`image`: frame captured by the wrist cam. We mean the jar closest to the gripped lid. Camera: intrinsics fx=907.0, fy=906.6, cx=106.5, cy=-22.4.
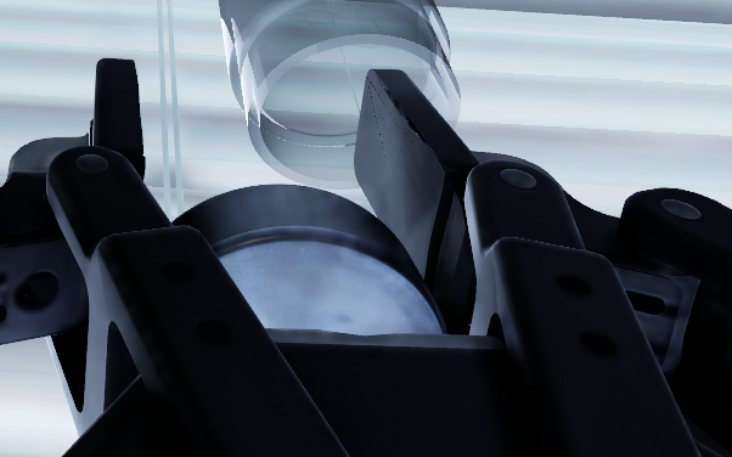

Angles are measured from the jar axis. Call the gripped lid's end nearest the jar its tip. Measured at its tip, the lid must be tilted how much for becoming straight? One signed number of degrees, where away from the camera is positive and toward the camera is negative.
-18.8°

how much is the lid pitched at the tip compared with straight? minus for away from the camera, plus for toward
-18.8°

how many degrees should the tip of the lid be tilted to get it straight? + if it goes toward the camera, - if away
+18.8°

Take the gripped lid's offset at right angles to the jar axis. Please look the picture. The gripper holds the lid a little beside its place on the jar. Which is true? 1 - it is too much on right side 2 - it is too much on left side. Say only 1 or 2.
2

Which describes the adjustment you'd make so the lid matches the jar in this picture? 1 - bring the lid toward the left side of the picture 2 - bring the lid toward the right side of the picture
2

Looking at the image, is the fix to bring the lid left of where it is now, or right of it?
The fix is to bring it right.

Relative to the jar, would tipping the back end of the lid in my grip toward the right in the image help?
No
